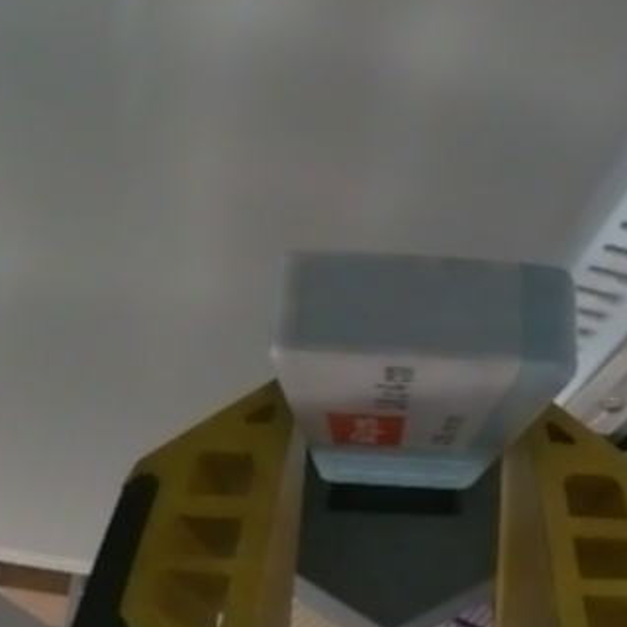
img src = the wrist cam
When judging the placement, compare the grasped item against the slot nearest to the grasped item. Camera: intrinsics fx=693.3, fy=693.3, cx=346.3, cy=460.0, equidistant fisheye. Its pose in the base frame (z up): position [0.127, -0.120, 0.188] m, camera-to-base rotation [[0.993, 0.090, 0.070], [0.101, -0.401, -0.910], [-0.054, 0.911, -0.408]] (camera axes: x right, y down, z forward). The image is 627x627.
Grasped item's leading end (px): (396, 458)
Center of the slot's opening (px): (394, 488)
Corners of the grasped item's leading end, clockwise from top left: (328, 427), (467, 435), (465, 489), (324, 481)
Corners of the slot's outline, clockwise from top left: (327, 461), (462, 467), (462, 516), (324, 510)
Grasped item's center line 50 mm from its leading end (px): (406, 410)
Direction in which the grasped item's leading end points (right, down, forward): [0.03, 0.18, 0.98]
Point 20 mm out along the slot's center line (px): (397, 459)
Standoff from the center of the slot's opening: 20.2 mm
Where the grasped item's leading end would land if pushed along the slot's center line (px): (393, 487)
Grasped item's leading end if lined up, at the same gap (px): (397, 459)

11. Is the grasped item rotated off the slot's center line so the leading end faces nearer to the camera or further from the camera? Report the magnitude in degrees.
Further, 14 degrees

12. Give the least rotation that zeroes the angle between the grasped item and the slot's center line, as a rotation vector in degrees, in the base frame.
[-14, -2, 0]

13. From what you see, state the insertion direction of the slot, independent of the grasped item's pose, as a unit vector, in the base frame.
[0.12, -0.99, 0.00]

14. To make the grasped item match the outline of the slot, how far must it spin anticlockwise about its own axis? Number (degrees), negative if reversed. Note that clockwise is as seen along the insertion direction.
+1
